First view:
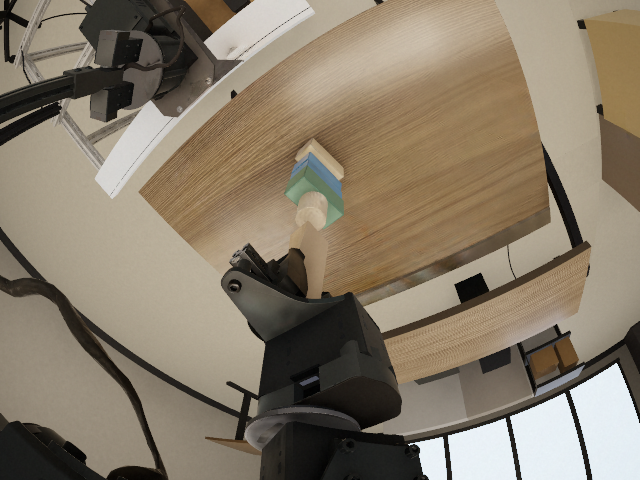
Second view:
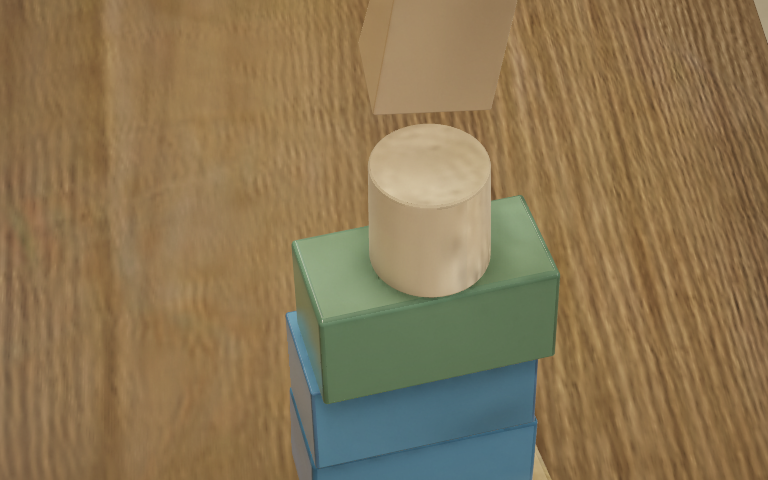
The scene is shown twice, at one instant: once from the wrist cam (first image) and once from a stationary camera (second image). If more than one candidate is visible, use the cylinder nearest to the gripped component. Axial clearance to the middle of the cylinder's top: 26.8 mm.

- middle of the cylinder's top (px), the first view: [310, 220]
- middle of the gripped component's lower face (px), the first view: [310, 237]
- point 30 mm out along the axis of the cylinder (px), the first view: [307, 240]
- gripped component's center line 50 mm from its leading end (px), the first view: [307, 267]
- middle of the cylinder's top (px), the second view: [429, 163]
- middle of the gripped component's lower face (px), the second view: [424, 81]
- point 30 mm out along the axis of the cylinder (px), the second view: [428, 65]
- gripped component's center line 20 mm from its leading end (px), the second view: [439, 22]
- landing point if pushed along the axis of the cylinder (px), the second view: [424, 168]
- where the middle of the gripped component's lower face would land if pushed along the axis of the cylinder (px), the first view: [312, 220]
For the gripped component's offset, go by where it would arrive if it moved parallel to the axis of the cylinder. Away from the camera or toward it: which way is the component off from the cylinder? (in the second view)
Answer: toward
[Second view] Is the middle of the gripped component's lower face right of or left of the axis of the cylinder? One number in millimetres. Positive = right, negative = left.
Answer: -1
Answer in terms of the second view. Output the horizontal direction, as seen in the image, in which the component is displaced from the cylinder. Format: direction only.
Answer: left
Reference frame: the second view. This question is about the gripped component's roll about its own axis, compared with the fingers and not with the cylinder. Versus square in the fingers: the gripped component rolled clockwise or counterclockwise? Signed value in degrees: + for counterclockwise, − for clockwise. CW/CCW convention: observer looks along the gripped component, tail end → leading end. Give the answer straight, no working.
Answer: 6
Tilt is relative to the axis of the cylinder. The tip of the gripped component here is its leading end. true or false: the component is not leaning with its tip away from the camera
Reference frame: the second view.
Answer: false
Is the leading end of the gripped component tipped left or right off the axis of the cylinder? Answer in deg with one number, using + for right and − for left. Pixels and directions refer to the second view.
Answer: -10
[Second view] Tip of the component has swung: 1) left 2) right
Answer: 1
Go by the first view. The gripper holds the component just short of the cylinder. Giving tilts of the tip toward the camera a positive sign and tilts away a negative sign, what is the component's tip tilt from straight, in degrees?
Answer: -13°
